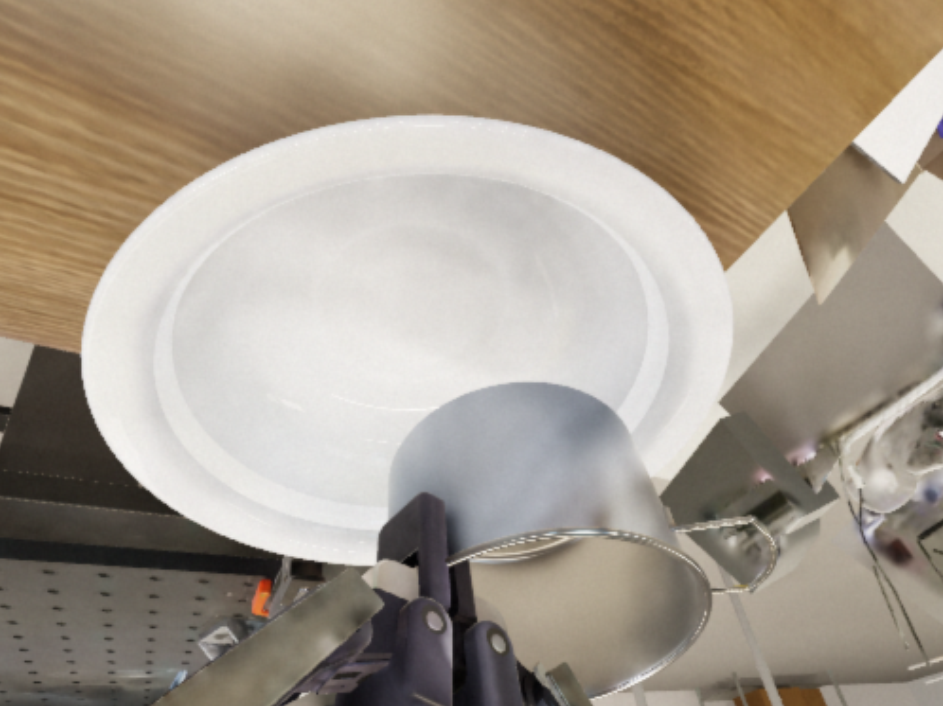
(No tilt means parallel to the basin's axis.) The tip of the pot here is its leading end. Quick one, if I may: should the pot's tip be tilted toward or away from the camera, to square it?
Toward
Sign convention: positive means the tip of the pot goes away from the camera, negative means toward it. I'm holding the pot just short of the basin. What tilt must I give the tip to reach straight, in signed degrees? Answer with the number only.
-13
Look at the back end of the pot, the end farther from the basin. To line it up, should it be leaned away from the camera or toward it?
Away
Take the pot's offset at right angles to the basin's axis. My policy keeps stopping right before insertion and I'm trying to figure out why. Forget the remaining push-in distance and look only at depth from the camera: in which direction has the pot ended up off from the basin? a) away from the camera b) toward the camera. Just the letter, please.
a
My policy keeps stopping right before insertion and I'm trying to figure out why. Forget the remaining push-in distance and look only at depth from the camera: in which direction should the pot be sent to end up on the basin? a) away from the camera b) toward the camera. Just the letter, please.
b
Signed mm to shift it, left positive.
30.0 mm
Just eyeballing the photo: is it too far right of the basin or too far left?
It's too far right.
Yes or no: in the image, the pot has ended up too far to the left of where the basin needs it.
No
